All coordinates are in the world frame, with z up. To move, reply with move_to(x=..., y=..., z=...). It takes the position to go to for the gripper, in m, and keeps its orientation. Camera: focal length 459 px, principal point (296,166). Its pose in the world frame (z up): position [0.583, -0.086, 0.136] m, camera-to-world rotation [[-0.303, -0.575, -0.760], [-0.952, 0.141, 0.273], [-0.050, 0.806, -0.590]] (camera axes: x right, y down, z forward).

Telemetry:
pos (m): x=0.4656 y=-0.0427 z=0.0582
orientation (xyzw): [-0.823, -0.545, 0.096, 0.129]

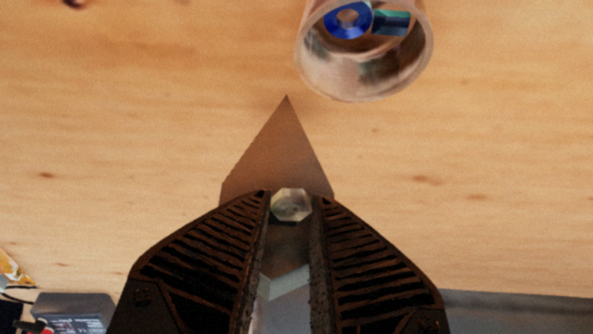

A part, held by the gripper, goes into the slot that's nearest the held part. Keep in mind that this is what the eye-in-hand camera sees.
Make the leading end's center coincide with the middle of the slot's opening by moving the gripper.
move_to(x=0.4621, y=-0.0366, z=0.0560)
